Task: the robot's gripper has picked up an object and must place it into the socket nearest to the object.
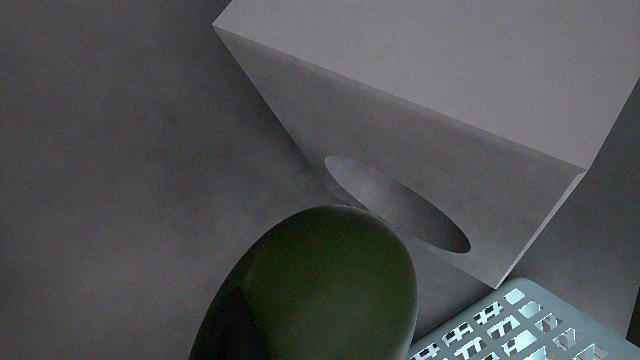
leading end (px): (378, 218)
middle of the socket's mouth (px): (392, 205)
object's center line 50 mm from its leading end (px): (298, 339)
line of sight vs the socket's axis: 77°
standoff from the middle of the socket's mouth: 8 mm
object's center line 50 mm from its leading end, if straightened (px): (297, 342)
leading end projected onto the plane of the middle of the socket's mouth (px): (391, 199)
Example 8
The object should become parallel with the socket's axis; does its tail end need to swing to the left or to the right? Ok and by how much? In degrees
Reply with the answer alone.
0°
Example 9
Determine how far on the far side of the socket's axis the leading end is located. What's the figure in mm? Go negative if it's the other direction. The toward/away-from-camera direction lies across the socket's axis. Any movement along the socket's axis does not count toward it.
-7
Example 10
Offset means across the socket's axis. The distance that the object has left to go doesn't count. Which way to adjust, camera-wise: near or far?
Far.
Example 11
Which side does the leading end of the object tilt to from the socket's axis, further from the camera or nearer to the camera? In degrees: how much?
nearer, 5°
